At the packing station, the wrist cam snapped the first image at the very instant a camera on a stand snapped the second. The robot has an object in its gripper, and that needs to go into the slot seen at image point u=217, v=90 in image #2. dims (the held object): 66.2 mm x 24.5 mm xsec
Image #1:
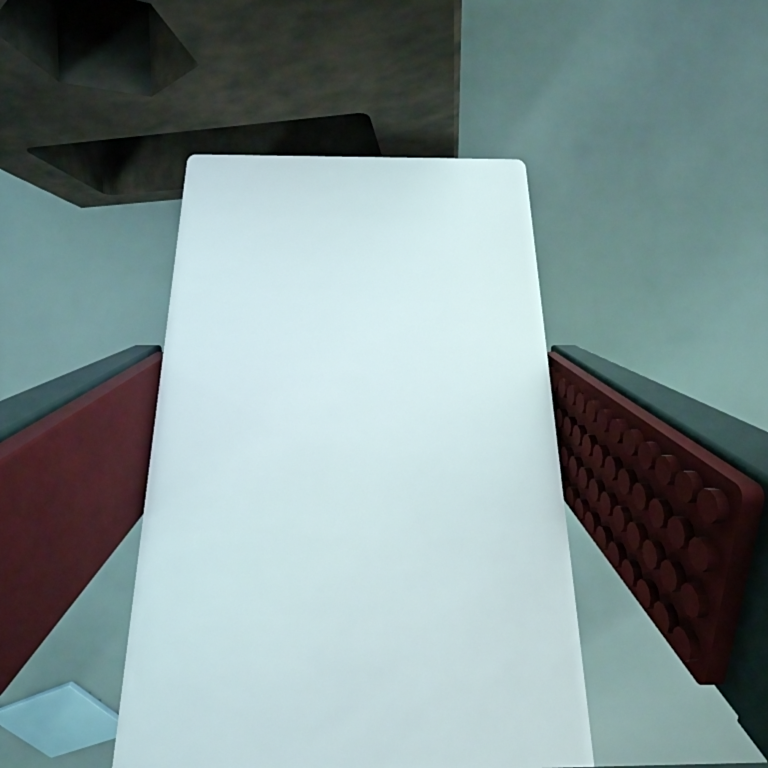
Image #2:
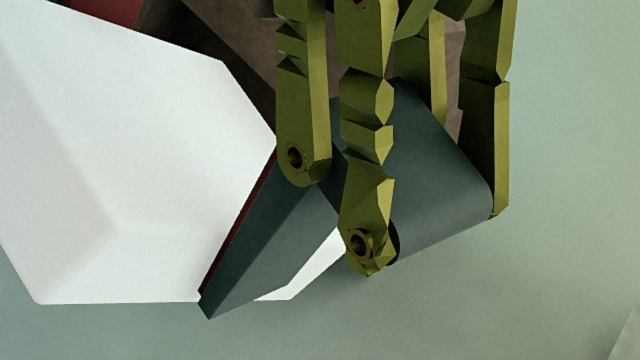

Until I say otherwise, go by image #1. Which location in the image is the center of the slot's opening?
[217, 160]
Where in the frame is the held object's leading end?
[358, 193]
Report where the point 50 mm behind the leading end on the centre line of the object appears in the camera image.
[358, 418]
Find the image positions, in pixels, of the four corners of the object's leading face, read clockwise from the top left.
[185, 149], [526, 155], [497, 228], [217, 225]
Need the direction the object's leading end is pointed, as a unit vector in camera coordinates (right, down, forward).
[-0.01, -0.95, 0.31]
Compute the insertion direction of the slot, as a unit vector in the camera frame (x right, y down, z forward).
[-0.04, -1.00, 0.01]
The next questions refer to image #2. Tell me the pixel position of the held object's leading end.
[255, 177]
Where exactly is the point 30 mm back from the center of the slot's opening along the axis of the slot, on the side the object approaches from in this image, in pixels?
[140, 100]
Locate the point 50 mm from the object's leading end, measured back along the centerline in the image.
[153, 159]
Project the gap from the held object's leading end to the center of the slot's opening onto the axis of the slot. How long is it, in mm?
7 mm
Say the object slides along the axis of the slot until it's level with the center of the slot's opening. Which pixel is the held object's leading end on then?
[271, 174]
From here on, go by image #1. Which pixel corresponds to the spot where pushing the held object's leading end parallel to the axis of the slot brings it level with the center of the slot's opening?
[357, 161]
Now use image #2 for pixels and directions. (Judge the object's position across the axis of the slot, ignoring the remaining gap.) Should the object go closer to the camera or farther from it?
Farther
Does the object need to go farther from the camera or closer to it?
Farther from the camera, by 14 mm.
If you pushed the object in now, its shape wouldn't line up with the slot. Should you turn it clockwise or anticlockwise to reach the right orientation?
Turn it anticlockwise.
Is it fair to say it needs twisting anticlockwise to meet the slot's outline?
Yes
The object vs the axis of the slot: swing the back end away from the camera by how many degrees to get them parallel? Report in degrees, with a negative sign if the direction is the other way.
13.7
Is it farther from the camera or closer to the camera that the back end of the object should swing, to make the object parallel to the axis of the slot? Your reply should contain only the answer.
farther
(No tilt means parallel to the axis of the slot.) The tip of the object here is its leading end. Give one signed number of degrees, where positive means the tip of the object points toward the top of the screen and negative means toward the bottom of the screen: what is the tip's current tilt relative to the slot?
-11.5
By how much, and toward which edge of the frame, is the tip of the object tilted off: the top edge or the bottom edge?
11.5° toward the bottom edge
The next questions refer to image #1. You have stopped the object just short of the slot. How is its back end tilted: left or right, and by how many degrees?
Left, 4.2°
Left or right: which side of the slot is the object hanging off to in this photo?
right
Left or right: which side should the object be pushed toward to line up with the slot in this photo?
left
